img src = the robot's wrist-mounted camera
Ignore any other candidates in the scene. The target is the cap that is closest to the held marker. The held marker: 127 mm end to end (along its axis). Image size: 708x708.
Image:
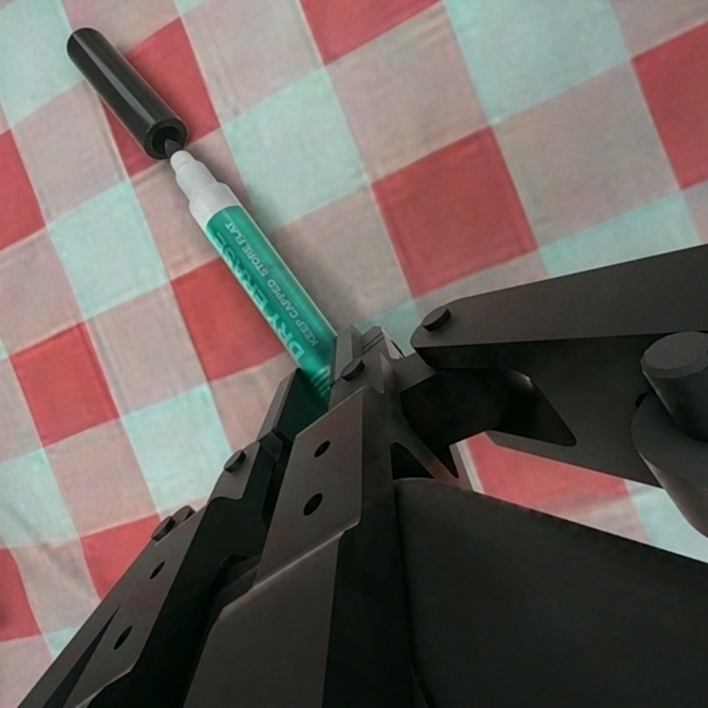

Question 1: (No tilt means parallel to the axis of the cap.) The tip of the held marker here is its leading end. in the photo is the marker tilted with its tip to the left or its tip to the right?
right
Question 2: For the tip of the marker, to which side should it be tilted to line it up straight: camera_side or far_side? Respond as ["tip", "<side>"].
["tip", "camera_side"]
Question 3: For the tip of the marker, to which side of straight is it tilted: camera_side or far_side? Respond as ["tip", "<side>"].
["tip", "far_side"]
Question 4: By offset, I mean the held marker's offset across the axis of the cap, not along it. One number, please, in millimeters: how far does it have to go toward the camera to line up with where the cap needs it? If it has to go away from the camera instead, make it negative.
-1.8 mm
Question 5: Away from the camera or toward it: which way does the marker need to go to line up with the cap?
away
